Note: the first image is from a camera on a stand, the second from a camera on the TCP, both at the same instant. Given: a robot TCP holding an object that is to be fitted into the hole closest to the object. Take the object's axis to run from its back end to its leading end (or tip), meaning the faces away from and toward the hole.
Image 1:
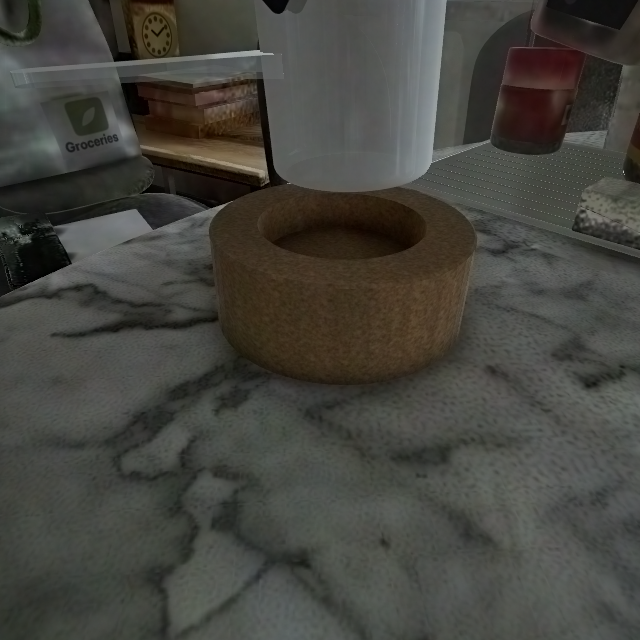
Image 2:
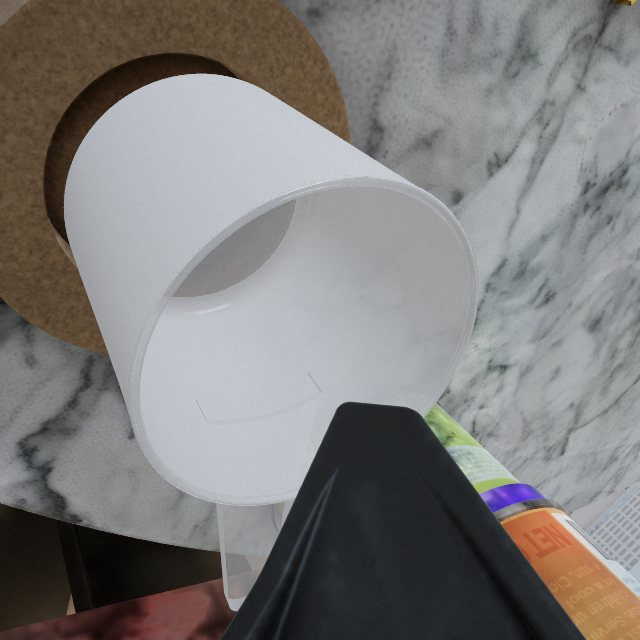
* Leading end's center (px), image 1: [352, 170]
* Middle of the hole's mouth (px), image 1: [342, 221]
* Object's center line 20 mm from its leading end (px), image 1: [351, 95]
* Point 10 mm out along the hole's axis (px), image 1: [343, 189]
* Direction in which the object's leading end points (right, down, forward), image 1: [0.04, 0.84, 0.54]
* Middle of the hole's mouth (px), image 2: [182, 191]
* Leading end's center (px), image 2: [198, 203]
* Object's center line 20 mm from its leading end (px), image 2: [239, 256]
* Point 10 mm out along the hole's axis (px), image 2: [199, 209]
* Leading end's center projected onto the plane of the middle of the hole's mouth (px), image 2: [173, 177]
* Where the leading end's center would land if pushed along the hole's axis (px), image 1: [349, 218]

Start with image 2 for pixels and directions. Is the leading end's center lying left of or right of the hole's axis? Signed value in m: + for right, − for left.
-0.0015

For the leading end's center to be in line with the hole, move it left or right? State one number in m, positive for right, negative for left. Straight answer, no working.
0.0015

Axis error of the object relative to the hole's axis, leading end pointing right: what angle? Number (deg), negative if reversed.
2

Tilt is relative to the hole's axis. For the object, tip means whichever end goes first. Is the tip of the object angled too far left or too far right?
Too far right

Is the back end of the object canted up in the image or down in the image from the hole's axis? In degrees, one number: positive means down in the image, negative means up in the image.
2

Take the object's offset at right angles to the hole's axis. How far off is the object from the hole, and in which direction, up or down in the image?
3.2 mm up

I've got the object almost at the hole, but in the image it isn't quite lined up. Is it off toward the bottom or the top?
top
